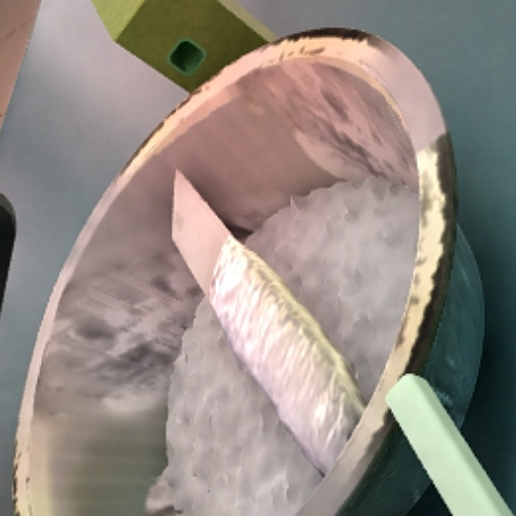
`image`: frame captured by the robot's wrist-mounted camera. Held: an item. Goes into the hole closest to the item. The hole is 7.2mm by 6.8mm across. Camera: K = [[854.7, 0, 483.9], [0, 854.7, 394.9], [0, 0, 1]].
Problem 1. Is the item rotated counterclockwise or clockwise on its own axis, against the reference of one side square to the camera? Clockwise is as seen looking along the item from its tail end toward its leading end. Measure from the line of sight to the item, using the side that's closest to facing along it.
counterclockwise
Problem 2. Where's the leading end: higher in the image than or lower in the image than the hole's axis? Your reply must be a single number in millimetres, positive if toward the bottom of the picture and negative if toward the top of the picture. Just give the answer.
-5.7
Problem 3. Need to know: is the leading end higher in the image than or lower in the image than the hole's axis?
higher
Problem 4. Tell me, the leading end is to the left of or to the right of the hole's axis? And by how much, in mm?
left, 2.2 mm
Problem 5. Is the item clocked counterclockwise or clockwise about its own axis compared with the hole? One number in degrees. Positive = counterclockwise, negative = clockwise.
1
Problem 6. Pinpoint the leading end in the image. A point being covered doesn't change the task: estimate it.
(405, 389)
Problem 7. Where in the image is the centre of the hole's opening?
(186, 56)
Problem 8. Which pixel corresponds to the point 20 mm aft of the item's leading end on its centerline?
(464, 477)
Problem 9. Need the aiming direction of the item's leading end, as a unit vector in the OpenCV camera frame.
[-0.48, -0.64, 0.61]
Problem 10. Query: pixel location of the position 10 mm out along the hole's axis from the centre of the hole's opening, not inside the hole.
(197, 72)
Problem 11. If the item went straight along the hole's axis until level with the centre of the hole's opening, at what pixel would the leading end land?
(172, 37)
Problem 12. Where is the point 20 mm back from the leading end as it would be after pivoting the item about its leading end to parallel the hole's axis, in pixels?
(464, 478)
